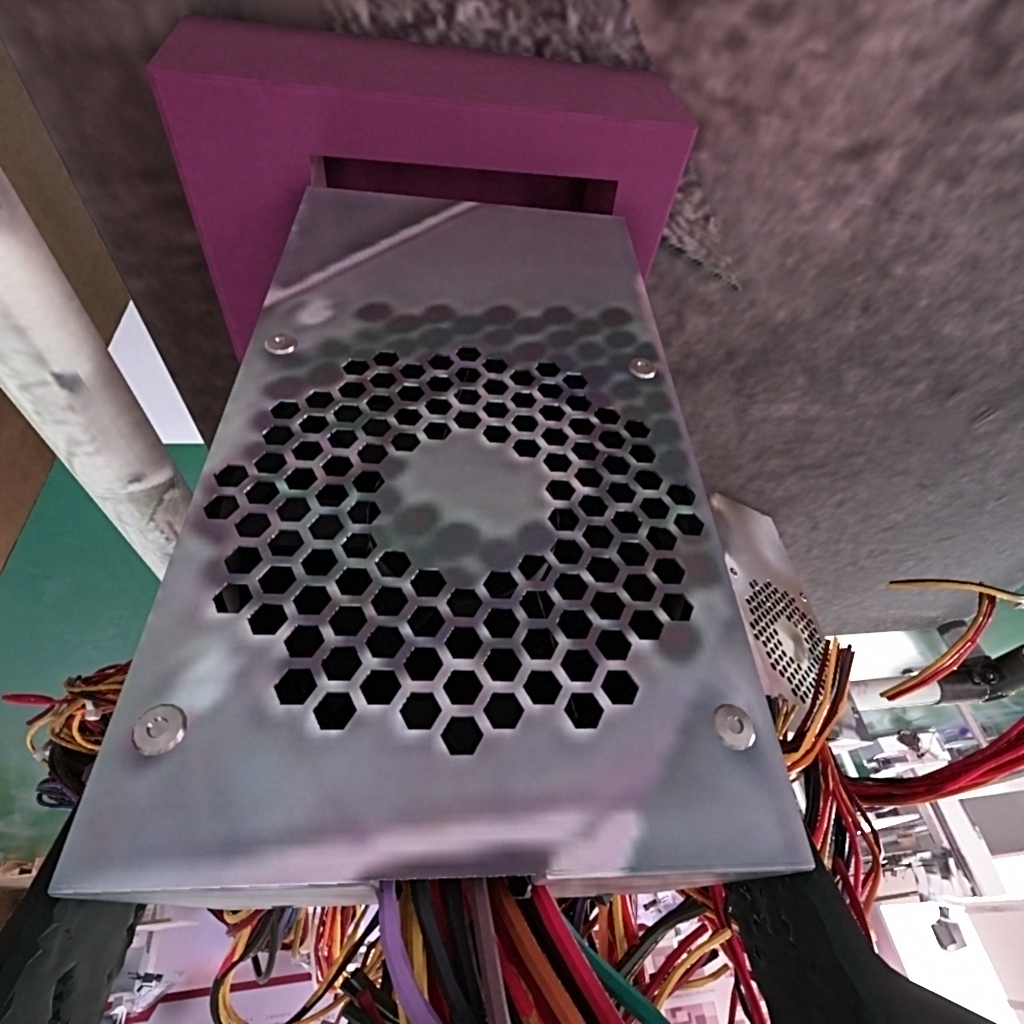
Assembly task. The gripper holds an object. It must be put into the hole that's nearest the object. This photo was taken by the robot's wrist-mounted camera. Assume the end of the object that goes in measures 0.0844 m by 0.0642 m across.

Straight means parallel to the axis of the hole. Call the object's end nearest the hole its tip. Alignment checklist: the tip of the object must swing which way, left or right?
left
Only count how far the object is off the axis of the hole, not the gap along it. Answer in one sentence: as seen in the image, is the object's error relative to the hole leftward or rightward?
Its error is leftward.
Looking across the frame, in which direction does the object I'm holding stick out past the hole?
To the left.
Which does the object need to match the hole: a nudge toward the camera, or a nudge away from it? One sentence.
It needs a nudge toward the camera.
